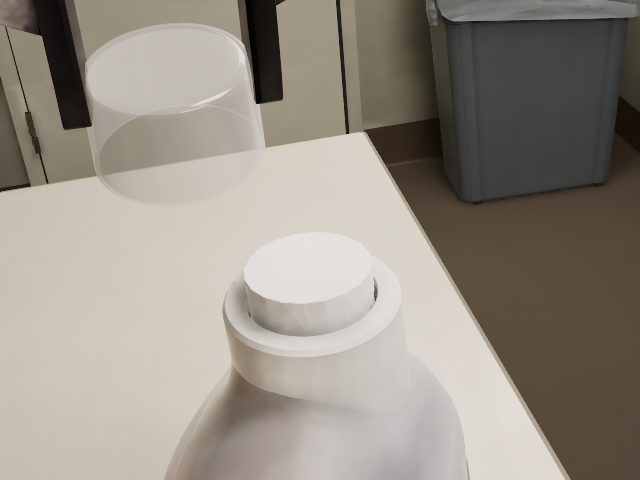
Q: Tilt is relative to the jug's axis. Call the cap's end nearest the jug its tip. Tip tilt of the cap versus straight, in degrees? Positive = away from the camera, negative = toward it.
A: +10°
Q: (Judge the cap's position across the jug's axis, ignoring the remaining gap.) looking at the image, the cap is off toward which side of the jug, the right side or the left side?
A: the left side
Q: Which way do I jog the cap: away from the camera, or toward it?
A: away
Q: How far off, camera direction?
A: 15.3 mm too close to the camera.
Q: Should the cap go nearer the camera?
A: No
